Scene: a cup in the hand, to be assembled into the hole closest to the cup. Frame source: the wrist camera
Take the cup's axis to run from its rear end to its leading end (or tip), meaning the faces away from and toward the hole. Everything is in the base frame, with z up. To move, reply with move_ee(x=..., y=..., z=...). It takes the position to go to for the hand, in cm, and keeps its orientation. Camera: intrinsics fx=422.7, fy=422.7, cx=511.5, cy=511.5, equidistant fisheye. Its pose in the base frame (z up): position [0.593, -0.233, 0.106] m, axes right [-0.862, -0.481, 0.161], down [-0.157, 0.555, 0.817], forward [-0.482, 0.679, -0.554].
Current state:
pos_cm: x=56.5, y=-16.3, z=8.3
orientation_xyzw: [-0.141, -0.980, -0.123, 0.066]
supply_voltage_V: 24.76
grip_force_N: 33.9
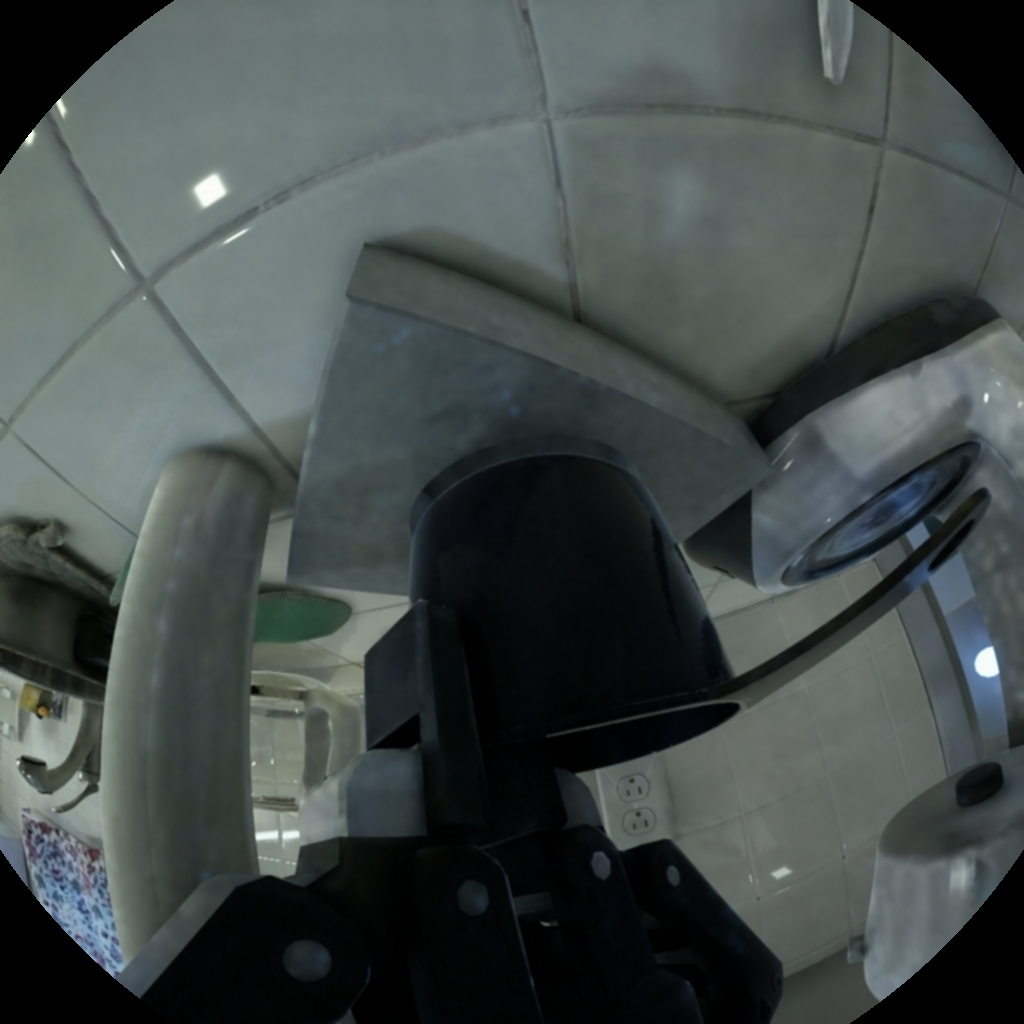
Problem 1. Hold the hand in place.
move_ee(x=56.5, y=-16.3, z=8.3)
